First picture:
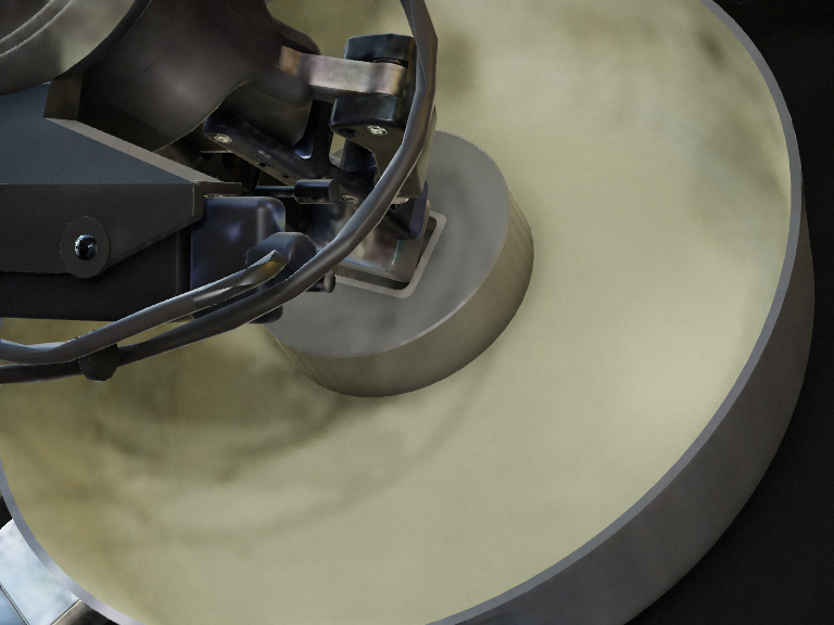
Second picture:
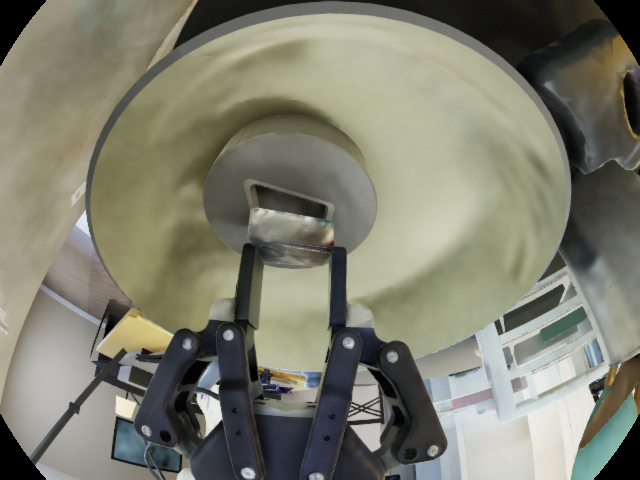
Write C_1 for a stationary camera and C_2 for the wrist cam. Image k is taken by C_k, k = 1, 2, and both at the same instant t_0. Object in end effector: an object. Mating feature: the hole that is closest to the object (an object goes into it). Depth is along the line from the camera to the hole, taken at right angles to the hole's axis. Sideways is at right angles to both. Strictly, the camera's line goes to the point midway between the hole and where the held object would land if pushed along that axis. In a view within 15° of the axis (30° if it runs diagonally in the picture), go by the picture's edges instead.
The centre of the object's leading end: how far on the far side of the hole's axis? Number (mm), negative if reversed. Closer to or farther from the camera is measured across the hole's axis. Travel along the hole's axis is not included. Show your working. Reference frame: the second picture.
The second picture: leading end at (292, 226), hole at (287, 216)
The first picture: leading end at (374, 224), hole at (375, 238)
Let g be the gap along the axis, d the offset away from the second picture's camera, and s the offset to the right in the second picture
s ≈ 2.9 mm
In the second picture it looks 5.0 mm out along the axis: 0.67 g + 0.74 d - 0.01 s = 5.0
In the first picture it looks 4.2 mm out along the axis: 0.7 g - 0.46 d - 0.55 s = 4.2
Solving: g = 8.0 mm, d = -0.4 mm
Answer: -0.4

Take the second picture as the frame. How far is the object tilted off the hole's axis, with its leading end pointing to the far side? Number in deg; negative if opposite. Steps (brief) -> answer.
If it were straight, the object would be seen about 44° from end-on
It's seen about 63° from end-on
Its back end leans 63 - 44 = 19° to the far side, so its leading end points to the near side
Answer: -19

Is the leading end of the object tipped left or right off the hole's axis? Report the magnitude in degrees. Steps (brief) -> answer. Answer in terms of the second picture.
Leading end at (292, 226)
10 mm back along its center line: (291, 244)
If it were straight, that would be at (290, 240)
The difference has a component of 1.2 px right
At about 1.99 px/mm, that's 1.2 / 1.99 = 0.6 mm
Its back end leans asin(0.6 / 10) = 3° that way, so its leading end points left
Answer: Left, 3°
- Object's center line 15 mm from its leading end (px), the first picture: (354, 211)
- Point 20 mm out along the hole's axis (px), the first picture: (353, 203)
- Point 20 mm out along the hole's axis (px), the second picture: (284, 243)
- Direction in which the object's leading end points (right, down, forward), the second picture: [-0.01, -0.92, 0.40]
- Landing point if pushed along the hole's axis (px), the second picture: (293, 216)
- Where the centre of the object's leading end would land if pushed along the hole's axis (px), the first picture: (383, 237)
